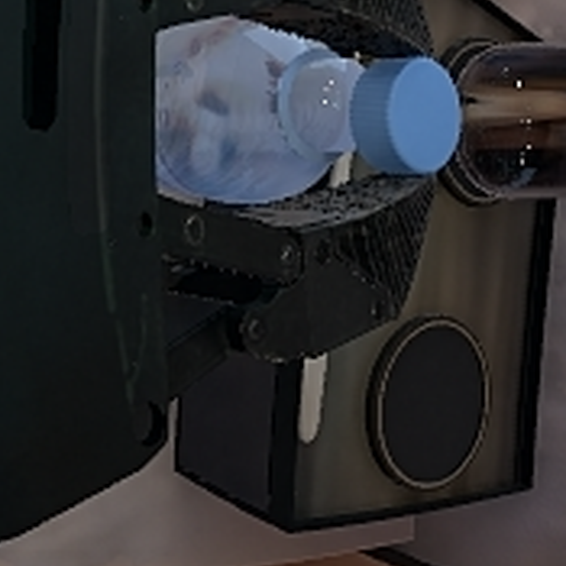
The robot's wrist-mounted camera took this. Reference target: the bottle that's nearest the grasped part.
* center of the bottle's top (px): (346, 104)
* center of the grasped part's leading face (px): (388, 116)
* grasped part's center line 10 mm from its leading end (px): (416, 115)
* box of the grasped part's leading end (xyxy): [349, 59, 424, 173]
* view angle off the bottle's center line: 44°
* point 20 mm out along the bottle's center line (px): (399, 103)
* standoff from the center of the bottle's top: 11.2 mm
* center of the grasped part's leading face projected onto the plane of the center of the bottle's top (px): (360, 116)

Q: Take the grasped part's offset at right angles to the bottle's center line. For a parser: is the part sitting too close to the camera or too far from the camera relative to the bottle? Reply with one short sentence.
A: It is too far from the camera.

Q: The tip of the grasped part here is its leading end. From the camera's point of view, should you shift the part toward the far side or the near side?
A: The near side

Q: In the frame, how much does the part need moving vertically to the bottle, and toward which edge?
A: 3.2 mm, toward the top edge

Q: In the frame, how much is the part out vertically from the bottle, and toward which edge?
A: 3.2 mm, toward the bottom edge

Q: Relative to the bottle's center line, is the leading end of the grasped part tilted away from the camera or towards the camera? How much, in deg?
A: 0°
